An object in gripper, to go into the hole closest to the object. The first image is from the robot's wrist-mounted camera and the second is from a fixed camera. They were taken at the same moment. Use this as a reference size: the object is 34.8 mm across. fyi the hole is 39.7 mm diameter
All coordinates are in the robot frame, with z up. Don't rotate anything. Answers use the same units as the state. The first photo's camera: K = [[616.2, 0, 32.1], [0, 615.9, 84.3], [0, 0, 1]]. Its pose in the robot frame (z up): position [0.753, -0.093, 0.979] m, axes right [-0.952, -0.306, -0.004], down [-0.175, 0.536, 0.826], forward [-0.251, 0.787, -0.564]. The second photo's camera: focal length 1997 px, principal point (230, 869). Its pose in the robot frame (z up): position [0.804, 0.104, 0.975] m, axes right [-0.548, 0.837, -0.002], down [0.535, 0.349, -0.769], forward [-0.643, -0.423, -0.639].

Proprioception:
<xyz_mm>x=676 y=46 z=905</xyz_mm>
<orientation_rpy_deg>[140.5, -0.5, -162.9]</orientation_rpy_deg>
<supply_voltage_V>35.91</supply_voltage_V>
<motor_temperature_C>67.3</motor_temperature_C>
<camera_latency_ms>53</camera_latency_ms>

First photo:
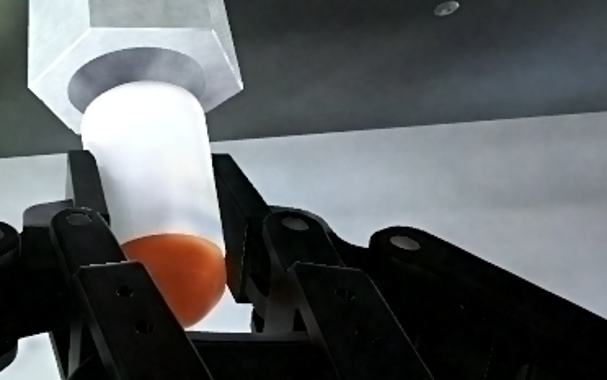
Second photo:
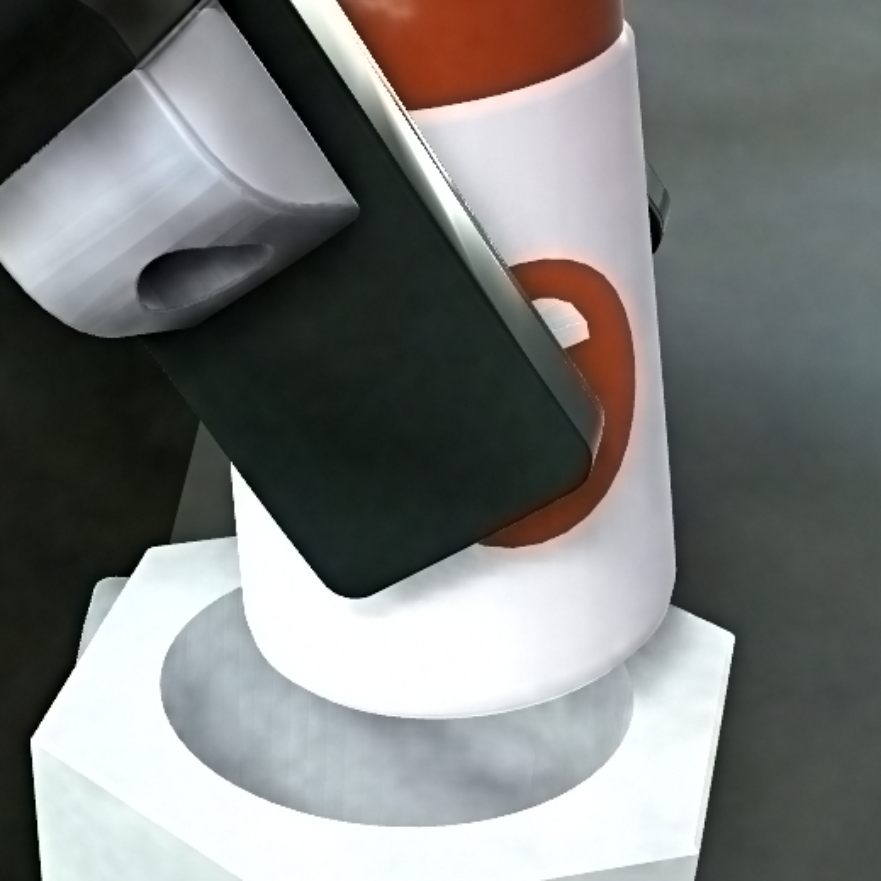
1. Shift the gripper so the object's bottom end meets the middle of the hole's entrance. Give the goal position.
x=679 y=42 z=899
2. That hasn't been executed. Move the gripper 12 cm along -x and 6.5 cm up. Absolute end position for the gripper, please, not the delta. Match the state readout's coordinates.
x=556 y=46 z=970
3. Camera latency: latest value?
53 ms
